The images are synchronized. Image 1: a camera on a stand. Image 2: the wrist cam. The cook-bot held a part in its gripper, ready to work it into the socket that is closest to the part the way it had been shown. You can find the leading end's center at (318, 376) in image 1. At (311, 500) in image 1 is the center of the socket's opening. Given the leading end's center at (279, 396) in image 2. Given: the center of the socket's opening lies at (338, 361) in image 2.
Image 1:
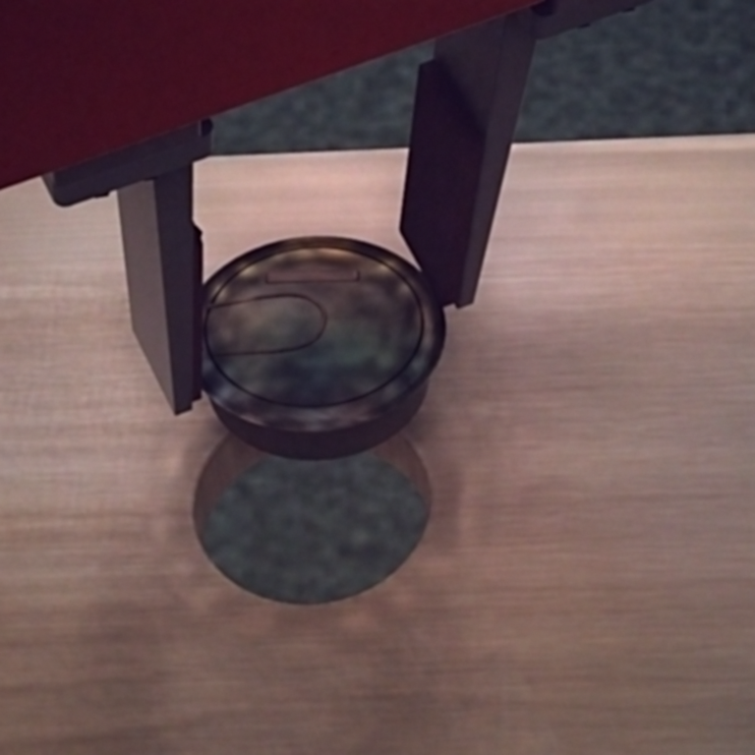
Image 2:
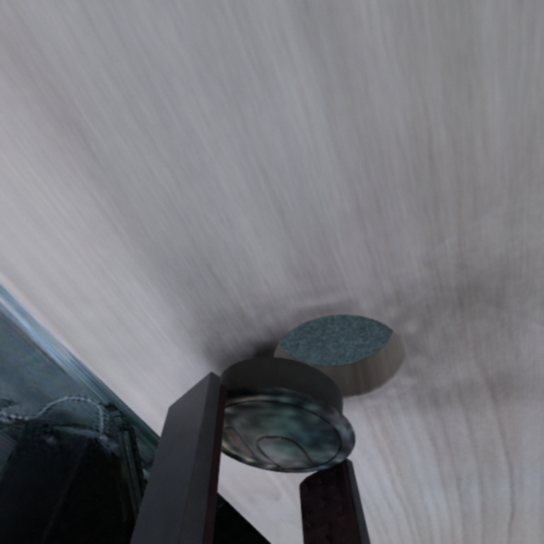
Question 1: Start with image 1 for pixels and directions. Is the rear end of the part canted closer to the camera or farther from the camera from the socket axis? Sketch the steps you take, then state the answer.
If it were straight, the part would be seen about 35° from end-on
It's seen about 42° from end-on
Its rear end leans 42 - 35 = 7° farther from the camera, so its leading end points closer to the camera
Final answer: Farther
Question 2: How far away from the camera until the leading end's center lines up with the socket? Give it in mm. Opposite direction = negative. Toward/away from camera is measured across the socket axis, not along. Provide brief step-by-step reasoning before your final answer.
Image 1: leading end at (318, 376), socket at (311, 500)
Image 2: leading end at (279, 396), socket at (338, 361)
Let g be the gap along the axis, d the offset away from image 1's camera, and s the offset to the right in image 1
s ≈ 4.7 mm
In image 1 it looks 22.9 mm out along the axis: 0.53 g + 0.85 d - 0.01 s = 22.9
In image 2 it looks 9.4 mm out along the axis: 0.79 g + 0.2 d - 0.59 s = 9.4
Solving: g = 10.2 mm, d = 20.6 mm
Final answer: -20.6
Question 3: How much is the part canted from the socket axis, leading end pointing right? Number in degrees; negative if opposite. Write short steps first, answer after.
Leading end at (318, 376)
10 mm back along its center line: (315, 340)
If it were straight, that would be at (313, 346)
The difference has a component of 2.3 px right
At about 5.36 px/mm, that's 2.3 / 5.36 = 0.4 mm
Its rear end leans asin(0.4 / 10) = 2° that way, so its leading end points left
Final answer: -2
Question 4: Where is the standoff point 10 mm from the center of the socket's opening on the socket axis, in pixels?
(306, 471)
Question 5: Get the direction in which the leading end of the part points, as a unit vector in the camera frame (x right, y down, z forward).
[0.04, 0.67, 0.74]
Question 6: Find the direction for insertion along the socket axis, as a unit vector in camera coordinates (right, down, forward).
[0.06, 0.56, 0.82]
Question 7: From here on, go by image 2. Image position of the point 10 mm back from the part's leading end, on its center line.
(275, 423)
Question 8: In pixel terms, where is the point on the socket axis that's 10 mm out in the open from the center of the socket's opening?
(341, 385)
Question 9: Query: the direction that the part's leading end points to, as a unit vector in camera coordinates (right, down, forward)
[0.14, -0.65, 0.75]
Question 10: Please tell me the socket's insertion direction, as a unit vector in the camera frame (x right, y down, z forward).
[0.01, -0.64, 0.77]
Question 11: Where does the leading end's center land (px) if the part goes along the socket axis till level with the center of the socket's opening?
(279, 371)
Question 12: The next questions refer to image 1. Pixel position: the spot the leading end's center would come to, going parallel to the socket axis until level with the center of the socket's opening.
(322, 406)
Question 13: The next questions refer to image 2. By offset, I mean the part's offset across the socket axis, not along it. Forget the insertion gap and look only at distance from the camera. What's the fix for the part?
Move it toward the camera.
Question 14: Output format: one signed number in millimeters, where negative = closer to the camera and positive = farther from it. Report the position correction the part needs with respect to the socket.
-3.8
